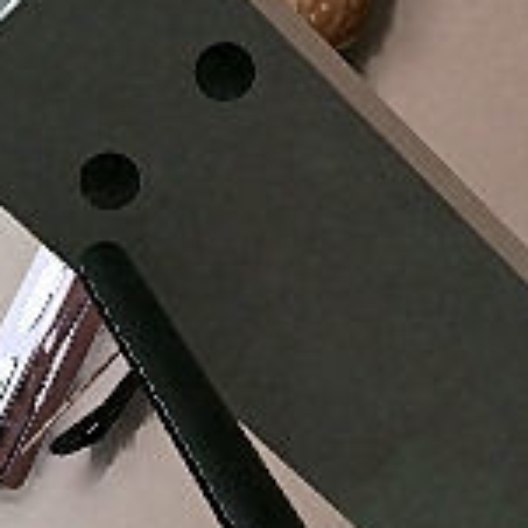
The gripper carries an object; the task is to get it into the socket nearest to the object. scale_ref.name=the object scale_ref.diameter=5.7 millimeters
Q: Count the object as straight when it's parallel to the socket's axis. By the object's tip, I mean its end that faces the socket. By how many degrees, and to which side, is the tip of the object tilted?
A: 10.5° to the left

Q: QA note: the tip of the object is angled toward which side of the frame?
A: Left

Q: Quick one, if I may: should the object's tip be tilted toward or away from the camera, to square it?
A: Away

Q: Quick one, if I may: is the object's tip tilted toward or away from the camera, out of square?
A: Toward

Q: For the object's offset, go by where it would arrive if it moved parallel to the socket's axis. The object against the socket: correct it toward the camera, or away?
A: toward the camera

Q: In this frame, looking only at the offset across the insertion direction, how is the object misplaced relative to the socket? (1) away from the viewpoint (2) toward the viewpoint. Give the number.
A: 1

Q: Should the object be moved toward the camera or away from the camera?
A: toward the camera

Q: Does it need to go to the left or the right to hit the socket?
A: right
